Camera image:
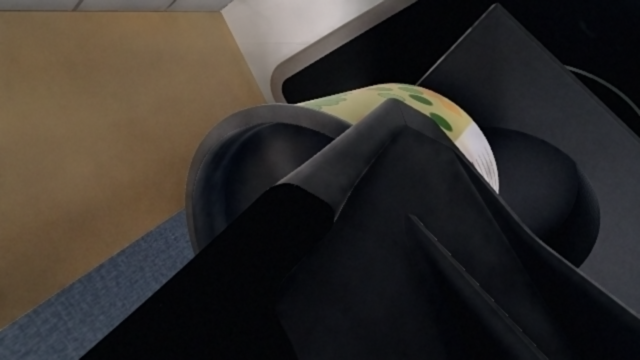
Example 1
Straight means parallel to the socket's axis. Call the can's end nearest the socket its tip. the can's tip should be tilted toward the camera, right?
yes

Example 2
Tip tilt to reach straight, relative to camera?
4° toward the camera.

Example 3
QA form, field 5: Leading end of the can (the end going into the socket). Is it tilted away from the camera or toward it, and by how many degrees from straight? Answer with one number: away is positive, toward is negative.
4°

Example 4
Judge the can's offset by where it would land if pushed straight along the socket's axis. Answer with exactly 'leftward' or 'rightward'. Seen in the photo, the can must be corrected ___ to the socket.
rightward

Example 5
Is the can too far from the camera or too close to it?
Too close to the camera, by 12.2 mm.

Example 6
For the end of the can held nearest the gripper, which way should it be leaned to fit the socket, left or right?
right
